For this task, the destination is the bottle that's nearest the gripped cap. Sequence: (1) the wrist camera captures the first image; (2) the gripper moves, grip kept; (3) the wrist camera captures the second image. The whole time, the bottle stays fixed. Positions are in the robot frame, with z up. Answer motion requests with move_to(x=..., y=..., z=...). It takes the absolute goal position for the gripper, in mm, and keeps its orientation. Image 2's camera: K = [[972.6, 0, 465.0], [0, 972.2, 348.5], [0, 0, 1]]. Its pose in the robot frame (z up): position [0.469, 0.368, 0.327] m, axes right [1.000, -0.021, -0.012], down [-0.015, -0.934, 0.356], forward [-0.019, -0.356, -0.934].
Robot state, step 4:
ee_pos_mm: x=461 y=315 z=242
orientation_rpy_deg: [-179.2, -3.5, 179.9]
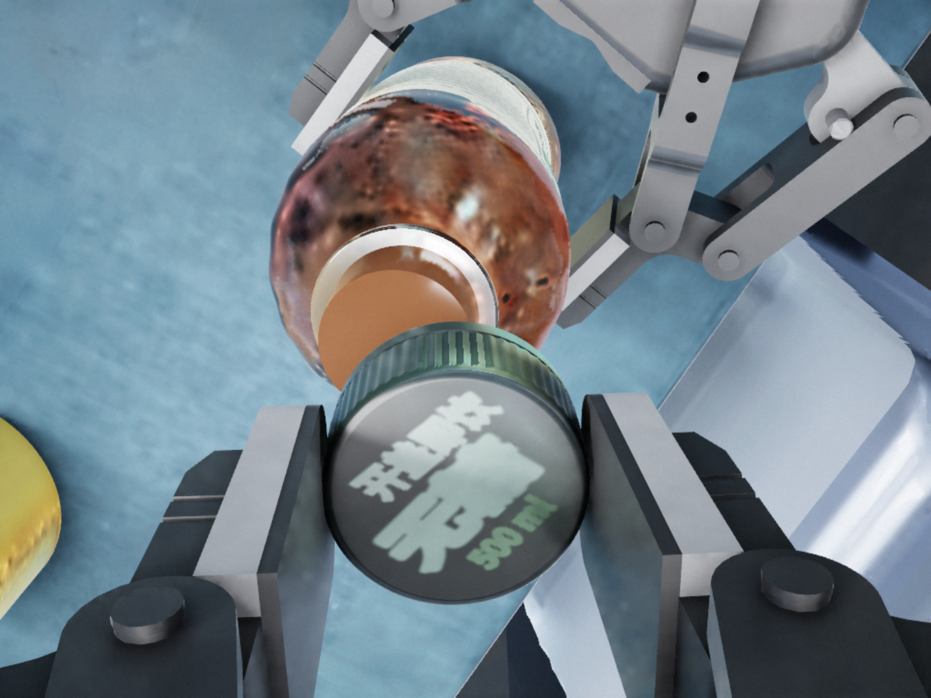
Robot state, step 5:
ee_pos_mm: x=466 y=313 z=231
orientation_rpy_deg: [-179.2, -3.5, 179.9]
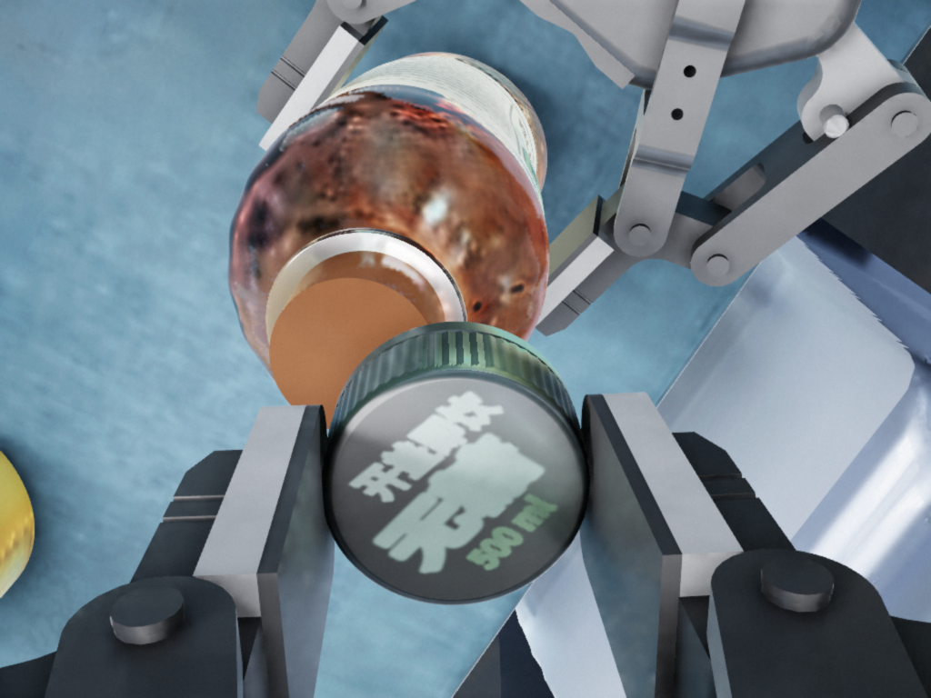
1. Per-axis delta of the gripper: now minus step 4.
x=5 y=-2 z=-11

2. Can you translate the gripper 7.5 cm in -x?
move_to(x=391, y=313, z=231)
